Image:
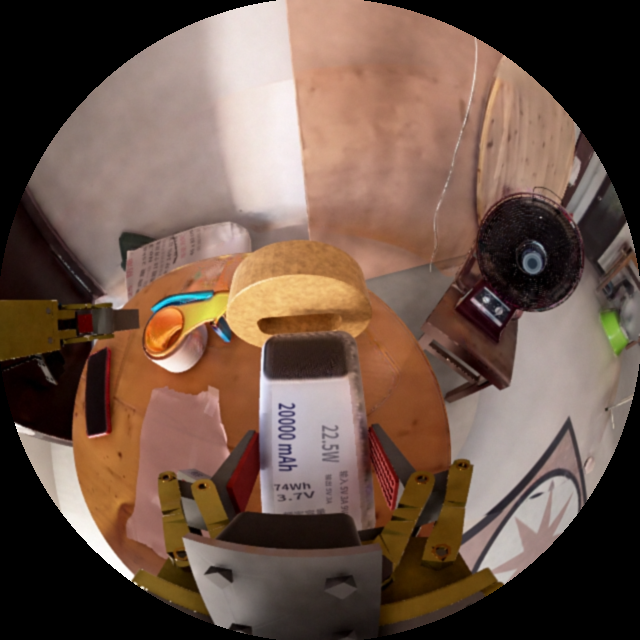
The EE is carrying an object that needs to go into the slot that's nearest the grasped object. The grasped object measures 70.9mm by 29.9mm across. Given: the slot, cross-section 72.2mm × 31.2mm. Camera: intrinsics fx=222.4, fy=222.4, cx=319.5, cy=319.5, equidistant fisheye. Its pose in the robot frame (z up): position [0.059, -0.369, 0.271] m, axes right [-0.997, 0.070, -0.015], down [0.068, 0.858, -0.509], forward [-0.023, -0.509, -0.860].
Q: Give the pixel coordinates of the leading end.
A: (309, 337)
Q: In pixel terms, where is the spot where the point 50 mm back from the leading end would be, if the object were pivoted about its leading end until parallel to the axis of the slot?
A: (312, 401)
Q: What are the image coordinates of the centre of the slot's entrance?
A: (299, 324)
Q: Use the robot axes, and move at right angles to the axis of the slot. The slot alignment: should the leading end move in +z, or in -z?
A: -z
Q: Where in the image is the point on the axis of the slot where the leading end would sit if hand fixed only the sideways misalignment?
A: (299, 343)
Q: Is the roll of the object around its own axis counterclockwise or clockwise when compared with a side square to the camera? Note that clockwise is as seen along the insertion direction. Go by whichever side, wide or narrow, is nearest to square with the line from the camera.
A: Counterclockwise
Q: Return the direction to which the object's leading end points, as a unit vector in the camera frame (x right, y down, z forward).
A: [-0.06, -0.85, 0.52]
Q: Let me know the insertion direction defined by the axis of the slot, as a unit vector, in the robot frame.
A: [0.00, -1.00, 0.00]
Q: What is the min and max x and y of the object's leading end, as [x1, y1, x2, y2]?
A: [271, 328, 346, 344]
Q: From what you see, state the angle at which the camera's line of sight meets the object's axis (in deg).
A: 63 degrees
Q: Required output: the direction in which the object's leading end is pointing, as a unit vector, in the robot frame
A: [-0.01, -1.00, -0.02]
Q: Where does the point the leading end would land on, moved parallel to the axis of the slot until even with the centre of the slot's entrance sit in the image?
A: (308, 318)
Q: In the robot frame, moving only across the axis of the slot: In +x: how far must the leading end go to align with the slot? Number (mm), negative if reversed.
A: 8.1
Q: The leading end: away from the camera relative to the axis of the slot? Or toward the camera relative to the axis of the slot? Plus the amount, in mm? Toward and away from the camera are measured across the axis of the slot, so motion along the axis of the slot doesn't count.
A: Toward, 10.5 mm
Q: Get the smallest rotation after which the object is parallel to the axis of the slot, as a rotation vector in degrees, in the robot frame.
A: [-1, 0, 1]
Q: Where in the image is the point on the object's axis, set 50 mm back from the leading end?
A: (311, 401)
